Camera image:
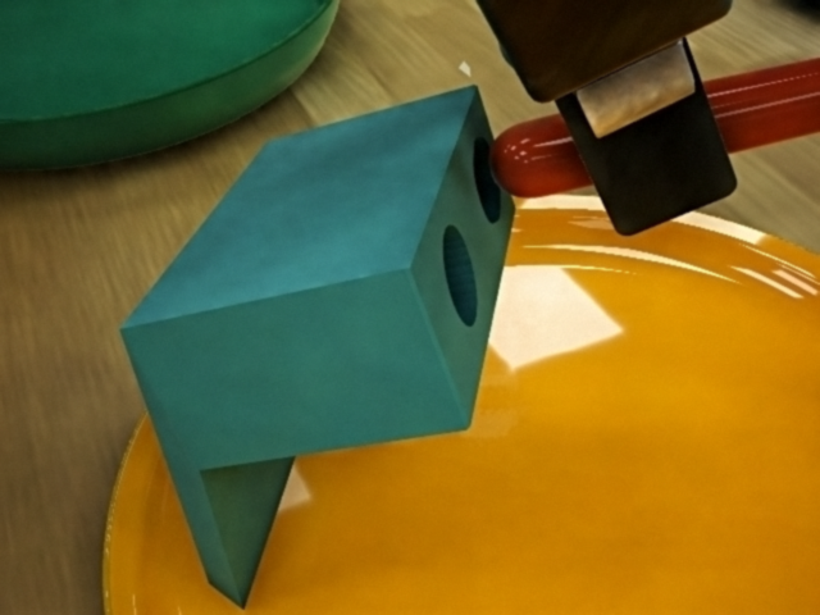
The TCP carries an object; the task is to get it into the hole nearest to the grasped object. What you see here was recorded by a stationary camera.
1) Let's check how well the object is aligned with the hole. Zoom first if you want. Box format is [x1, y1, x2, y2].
[390, 0, 800, 410]
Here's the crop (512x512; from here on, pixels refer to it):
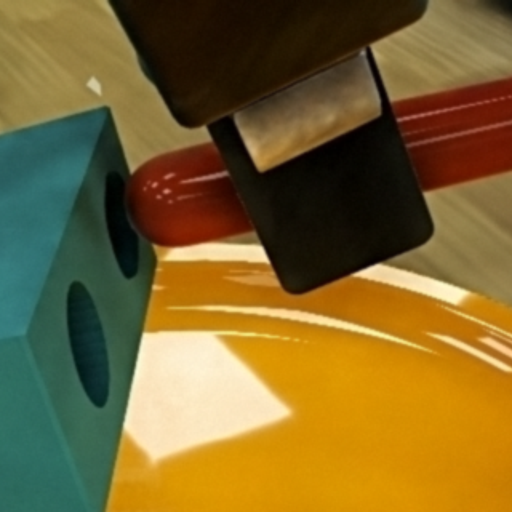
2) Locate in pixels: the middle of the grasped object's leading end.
(125, 210)
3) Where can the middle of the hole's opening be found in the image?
(122, 224)
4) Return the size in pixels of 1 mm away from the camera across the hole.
1.6
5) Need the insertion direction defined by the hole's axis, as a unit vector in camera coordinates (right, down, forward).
[-0.93, 0.18, 0.32]
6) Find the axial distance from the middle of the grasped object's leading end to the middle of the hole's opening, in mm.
0.4
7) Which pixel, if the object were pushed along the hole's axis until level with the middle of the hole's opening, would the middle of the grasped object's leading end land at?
(123, 211)
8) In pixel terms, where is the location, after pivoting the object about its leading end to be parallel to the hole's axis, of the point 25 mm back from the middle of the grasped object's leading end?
(298, 169)
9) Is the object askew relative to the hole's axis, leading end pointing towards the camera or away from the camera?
Towards
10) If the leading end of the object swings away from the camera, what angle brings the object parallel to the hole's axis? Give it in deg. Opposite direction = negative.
+13
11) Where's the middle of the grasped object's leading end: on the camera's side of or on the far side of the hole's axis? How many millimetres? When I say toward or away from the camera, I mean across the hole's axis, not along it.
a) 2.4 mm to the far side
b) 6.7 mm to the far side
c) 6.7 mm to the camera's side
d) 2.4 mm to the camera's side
a
